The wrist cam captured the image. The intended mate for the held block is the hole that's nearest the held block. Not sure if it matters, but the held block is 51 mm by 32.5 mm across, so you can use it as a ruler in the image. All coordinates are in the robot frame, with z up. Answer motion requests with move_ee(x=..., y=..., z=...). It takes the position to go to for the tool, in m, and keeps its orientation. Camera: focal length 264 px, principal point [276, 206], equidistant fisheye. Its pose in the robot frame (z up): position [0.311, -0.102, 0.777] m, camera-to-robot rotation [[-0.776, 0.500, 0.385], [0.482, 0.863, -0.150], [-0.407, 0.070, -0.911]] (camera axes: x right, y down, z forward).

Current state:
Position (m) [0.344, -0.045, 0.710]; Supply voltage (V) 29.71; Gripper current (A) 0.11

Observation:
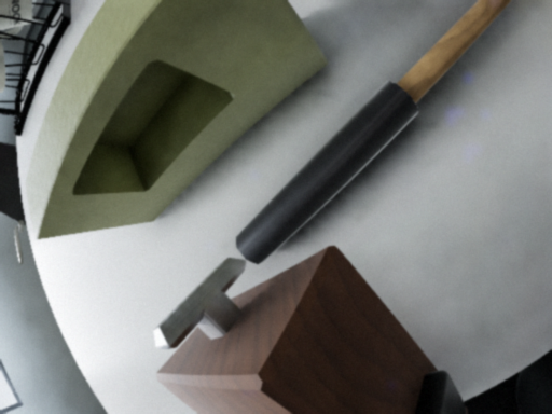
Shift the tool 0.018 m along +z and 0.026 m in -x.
move_ee(x=0.318, y=-0.045, z=0.728)
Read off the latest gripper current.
0.11 A
